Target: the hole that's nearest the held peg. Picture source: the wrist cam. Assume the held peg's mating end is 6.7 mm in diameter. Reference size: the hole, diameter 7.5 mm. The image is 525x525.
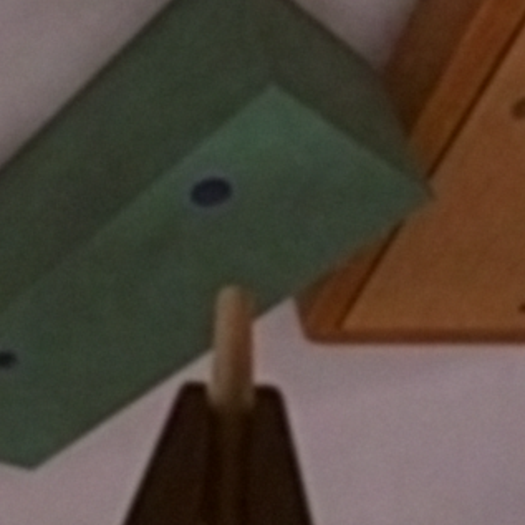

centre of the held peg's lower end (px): [235, 295]
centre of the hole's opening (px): [211, 192]
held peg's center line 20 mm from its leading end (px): [230, 424]
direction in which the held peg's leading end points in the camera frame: [0.08, -0.71, 0.70]
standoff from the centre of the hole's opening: 20.9 mm
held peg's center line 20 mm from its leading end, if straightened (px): [263, 421]
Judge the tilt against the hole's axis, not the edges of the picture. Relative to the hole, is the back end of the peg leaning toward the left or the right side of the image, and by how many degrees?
Toward the left side, 12 degrees
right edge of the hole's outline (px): [233, 187]
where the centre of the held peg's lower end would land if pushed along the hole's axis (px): [212, 193]
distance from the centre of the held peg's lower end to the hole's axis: 0.3 mm
